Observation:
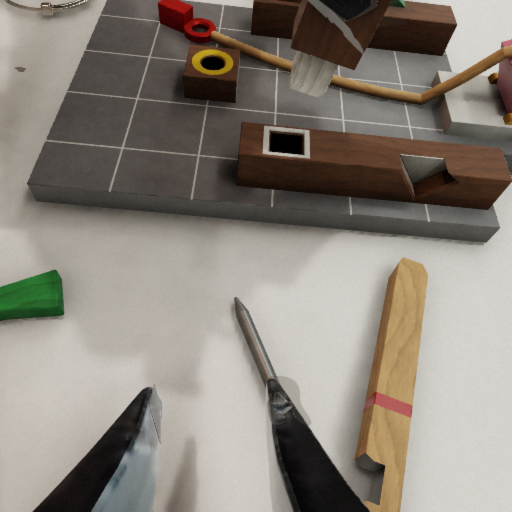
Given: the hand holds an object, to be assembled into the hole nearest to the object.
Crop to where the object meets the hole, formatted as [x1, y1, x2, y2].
[170, 0, 430, 260]
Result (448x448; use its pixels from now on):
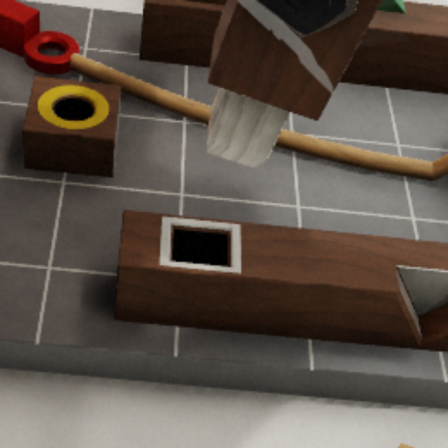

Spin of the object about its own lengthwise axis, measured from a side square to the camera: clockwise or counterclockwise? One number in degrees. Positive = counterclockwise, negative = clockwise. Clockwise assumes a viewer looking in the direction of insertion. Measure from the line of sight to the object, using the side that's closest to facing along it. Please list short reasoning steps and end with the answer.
Across its leading end, its midline runs from x=206, y=139 to x=258, y=156
Square to the camera, that would run from x=207, y=136 to x=257, y=159
So it's rolled about 11° counterclockwise
Answer: 11

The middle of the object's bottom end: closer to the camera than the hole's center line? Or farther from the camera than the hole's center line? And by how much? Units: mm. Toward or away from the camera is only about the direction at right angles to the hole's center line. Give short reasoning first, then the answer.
Leading end at x=232, y=148, hole at x=200, y=244
Gap along the axis ≈ 27.7 mm
Pushed straight in, it lands at x=209, y=255
Its miss has a component of 9.0 px closer to the camera
Scale that way ≈ 3.14 px/mm
Offset = 9.0 / 3.14 = 2.9 mm
Answer: Closer, 2.9 mm

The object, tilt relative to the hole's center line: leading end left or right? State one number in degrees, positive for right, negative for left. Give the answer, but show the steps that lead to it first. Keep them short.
Leading end at x=232, y=148
20 mm back along its center line: x=274, y=52
If it were straight, that would be at x=253, y=46
The difference has a component of 21.8 px right
At about 5.9 px/mm, that's 21.8 / 5.9 = 3.7 mm
Its rear end leans asin(3.7 / 20) = 11° that way, so its leading end points left
Answer: -11

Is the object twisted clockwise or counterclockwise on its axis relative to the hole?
Clockwise

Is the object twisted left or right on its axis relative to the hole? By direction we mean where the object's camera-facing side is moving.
Left

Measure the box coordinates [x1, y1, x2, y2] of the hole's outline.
[170, 223, 230, 265]

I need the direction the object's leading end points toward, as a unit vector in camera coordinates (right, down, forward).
[-0.27, 0.50, 0.82]

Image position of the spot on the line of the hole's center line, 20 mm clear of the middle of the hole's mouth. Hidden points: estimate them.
x=215, y=169

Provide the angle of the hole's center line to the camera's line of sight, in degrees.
48°

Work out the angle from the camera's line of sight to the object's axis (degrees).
56°

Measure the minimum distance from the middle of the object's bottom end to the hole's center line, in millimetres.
3.8 mm
